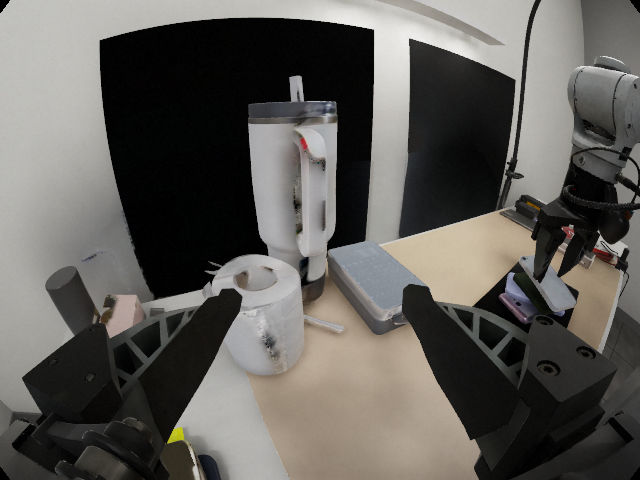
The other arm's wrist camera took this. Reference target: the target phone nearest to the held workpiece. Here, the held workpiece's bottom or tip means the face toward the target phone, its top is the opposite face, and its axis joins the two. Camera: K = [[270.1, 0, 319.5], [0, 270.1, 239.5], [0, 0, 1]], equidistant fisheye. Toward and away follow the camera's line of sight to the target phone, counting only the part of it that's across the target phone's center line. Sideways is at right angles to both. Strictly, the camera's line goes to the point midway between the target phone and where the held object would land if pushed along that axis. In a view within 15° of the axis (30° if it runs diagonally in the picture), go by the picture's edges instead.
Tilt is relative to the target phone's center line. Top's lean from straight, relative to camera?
4.6° toward the camera.
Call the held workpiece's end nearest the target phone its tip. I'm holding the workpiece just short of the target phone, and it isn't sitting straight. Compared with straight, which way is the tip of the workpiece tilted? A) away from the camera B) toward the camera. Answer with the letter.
A
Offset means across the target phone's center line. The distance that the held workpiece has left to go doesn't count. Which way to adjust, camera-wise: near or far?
Far.
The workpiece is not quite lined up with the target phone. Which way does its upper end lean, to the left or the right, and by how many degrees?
To the right, 5.4°
